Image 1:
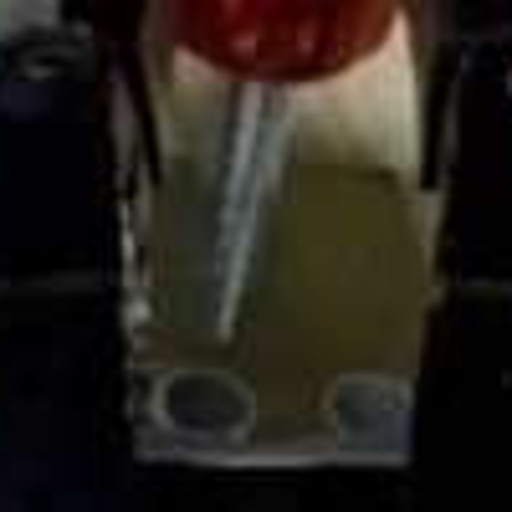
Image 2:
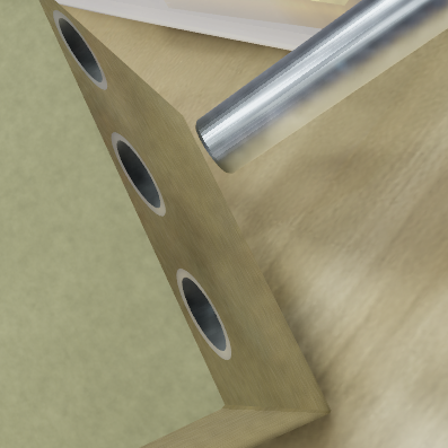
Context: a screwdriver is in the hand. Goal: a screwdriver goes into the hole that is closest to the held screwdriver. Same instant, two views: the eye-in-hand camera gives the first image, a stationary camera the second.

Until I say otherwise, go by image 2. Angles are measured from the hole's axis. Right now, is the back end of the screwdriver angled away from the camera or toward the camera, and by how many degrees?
Toward the camera, 3.1 degrees

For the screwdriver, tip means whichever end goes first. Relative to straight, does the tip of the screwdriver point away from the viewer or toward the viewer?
away

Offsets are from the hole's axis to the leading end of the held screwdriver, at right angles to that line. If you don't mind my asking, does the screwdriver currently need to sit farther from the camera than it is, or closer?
closer

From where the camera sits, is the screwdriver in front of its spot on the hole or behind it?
behind

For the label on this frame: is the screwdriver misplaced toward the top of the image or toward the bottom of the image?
Bottom

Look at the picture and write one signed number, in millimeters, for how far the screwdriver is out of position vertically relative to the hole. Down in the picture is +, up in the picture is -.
+3 mm

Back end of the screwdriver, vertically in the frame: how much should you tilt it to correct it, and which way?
3.2°, down

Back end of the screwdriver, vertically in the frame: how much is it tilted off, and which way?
3.2°, up

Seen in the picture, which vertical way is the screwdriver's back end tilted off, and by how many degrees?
Up, 3.2°
